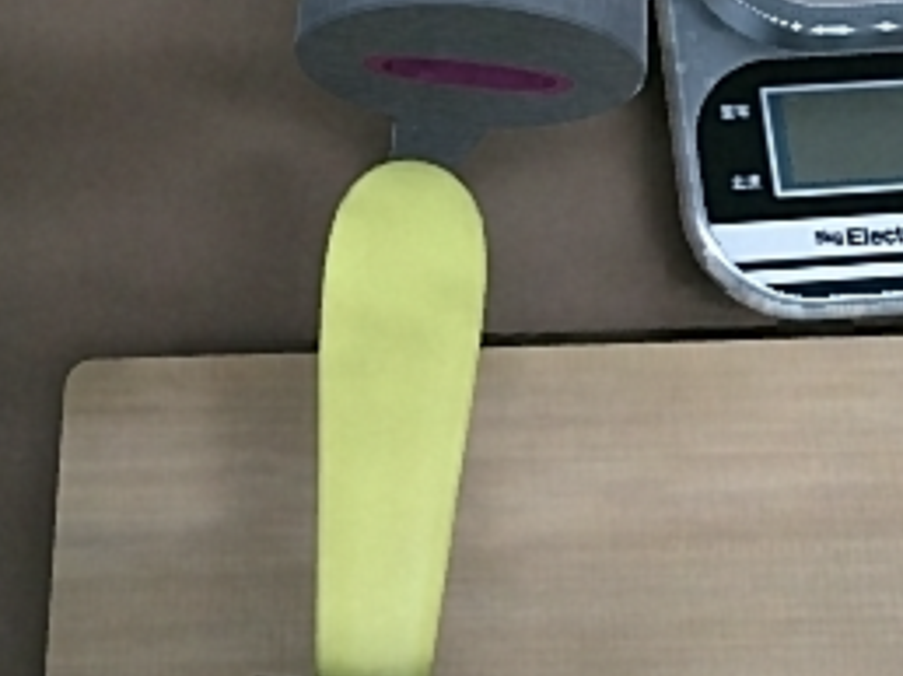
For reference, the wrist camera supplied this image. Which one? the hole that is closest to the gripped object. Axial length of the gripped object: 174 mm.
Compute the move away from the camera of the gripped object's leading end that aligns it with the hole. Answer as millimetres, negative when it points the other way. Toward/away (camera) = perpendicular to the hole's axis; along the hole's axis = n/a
-6.4
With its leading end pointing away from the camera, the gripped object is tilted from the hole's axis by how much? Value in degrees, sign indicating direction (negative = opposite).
0.9
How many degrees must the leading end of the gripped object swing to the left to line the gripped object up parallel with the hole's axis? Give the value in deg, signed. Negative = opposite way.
0.4
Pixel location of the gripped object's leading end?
(415, 161)
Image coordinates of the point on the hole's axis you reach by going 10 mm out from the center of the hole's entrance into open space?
(464, 139)
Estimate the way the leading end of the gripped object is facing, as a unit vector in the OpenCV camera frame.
[0.07, -0.95, 0.30]
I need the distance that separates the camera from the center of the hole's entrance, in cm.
17.0 cm
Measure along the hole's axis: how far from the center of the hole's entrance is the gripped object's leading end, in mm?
12.1 mm
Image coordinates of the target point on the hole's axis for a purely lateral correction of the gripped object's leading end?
(463, 153)
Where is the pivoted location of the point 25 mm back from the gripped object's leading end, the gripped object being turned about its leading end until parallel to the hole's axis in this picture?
(401, 329)
